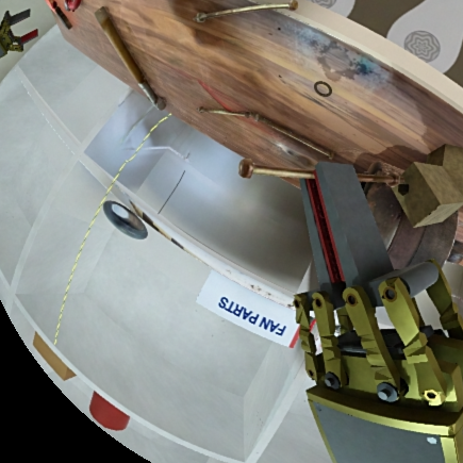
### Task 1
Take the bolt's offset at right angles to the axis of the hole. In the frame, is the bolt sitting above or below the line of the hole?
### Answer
Above
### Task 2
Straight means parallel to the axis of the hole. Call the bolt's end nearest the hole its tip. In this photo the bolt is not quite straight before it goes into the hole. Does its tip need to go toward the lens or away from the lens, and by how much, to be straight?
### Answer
Toward the lens, 5°
